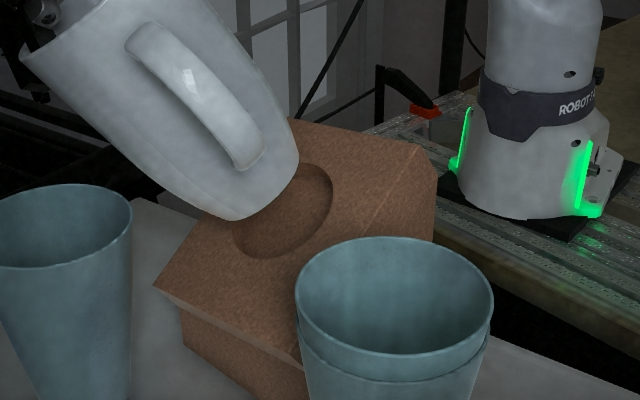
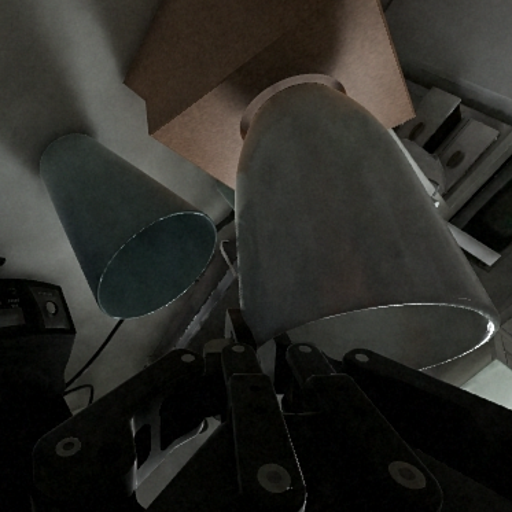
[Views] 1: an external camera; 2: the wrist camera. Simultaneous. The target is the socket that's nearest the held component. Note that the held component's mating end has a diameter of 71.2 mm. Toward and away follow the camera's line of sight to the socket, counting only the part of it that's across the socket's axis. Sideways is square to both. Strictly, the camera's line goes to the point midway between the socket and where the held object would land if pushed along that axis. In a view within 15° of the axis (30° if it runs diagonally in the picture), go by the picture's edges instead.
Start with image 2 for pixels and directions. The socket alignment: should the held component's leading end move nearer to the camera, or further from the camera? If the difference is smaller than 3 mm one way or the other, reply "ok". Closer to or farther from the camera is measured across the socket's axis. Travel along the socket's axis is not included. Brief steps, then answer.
Image 2: leading end at (297, 129), socket at (292, 119)
Image 1: leading end at (259, 183), socket at (281, 209)
Let g be the gap along the axis, d the offset away from image 2's camera, and s the offset to the right in image 2
s ≈ 1.5 mm
In image 2 it looks 6.8 mm out along the axis: 0.78 g + 0.63 d = 6.8
In image 1 it looks 20.4 mm out along the axis: 0.75 g - 0.66 d + 0.07 s = 20.4
Solving: g = 17.5 mm, d = -10.9 mm
Final answer: Further
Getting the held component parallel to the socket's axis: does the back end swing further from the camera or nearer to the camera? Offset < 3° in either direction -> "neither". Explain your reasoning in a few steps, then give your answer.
Leading end at (297, 129)
50 mm back along its center line: (313, 185)
If it were straight, that would be at (315, 197)
The difference has a component of 9.3 px nearer to the camera
At about 0.82 px/mm, that's 9.3 / 0.82 = 11.3 mm
Its back end leans asin(11.3 / 50) = 13° that way, so its leading end points further from the camera
Final answer: Further
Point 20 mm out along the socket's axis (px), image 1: (264, 190)
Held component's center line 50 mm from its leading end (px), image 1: (207, 126)
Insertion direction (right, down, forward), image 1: [0.46, 0.57, 0.68]
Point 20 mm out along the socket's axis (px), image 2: (298, 143)
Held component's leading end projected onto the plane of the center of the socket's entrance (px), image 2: (291, 107)
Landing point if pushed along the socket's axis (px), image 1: (273, 200)
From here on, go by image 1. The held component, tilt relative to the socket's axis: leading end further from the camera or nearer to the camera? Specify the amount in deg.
Nearer, 13°
